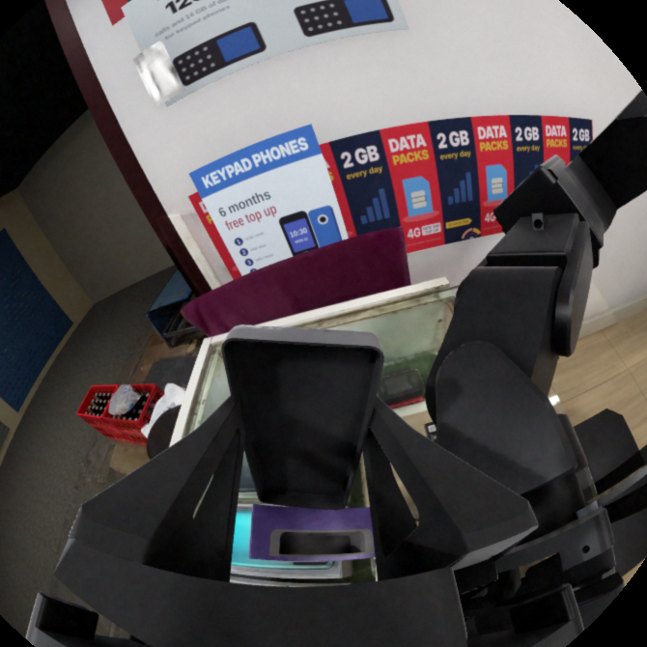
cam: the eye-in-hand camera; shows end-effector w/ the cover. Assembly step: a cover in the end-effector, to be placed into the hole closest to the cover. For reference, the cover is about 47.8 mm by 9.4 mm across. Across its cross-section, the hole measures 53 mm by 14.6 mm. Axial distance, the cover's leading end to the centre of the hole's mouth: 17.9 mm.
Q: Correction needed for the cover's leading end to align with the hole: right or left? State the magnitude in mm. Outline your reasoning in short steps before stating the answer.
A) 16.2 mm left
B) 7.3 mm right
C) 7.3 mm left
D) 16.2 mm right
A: Leading end at (302, 500), hole at (323, 543)
Gap along the axis ≈ 17.9 mm
Pushed straight in, it lands at (297, 506)
Its miss has a component of 26.1 px left
Scale that way ≈ 1.61 px/mm
Offset = 26.1 / 1.61 = 16.2 mm
So: D
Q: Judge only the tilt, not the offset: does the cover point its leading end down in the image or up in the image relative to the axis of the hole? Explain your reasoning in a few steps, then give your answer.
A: Leading end at (302, 500)
50 mm back along its center line: (302, 455)
If it were straight, that would be at (323, 478)
The difference has a component of 23.4 px up in the image
At about 2.16 px/mm, that's 23.4 / 2.16 = 10.8 mm
Its tail end leans asin(10.8 / 50) = 12° that way, so its leading end points down in the image
So: Down
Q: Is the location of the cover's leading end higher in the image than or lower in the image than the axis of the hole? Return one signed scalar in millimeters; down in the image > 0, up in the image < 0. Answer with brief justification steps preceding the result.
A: Leading end at (302, 500), hole at (323, 543)
Gap along the axis ≈ 17.9 mm
Pushed straight in, it lands at (297, 506)
Its miss has a component of 37.5 px up in the image
Scale that way ≈ 1.51 px/mm
Offset = 37.5 / 1.51 = 24.8 mm
So: -24.8
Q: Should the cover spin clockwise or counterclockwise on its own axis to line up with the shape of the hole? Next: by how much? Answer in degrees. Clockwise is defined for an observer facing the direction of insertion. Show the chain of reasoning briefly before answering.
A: Across its leading end, its midline runs from (263, 496) to (341, 503)
Matched to the hole, that would run from (262, 500) to (341, 499)
So it's rolled about 7° clockwise
So: Counterclockwise, 7°
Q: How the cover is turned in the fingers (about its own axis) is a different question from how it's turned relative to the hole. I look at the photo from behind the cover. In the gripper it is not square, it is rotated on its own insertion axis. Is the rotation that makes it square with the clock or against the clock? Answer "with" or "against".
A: against
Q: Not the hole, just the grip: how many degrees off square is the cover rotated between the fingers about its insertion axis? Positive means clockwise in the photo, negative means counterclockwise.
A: 6°
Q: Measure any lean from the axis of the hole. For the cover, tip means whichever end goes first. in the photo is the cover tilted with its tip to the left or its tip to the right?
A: right
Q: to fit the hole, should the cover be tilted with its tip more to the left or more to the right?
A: left
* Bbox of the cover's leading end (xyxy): [262, 489, 342, 510]
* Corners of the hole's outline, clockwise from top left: (280, 531), (364, 531), (365, 552), (279, 554)
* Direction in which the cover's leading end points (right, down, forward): [0.00, 0.85, 0.52]
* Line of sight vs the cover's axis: 24°
